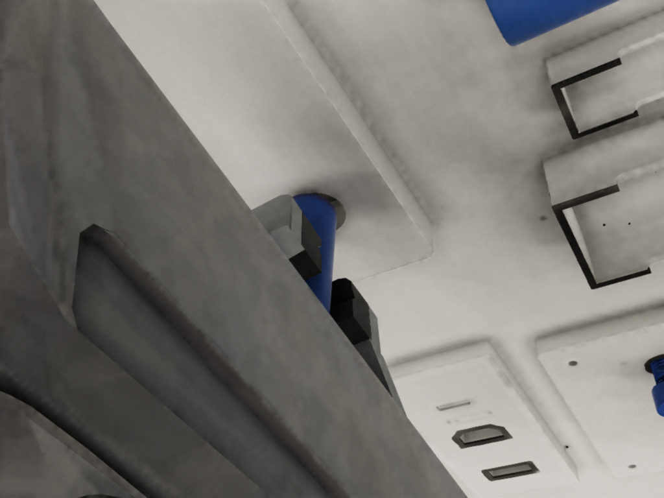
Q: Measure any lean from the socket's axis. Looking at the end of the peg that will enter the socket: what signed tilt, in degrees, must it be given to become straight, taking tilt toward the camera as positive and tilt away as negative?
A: 7°
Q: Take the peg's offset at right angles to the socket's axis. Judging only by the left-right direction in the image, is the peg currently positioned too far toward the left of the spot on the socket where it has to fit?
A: Yes
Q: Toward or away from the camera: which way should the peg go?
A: Away from the camera
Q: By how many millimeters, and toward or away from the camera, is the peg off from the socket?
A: 2.2 mm toward the camera.
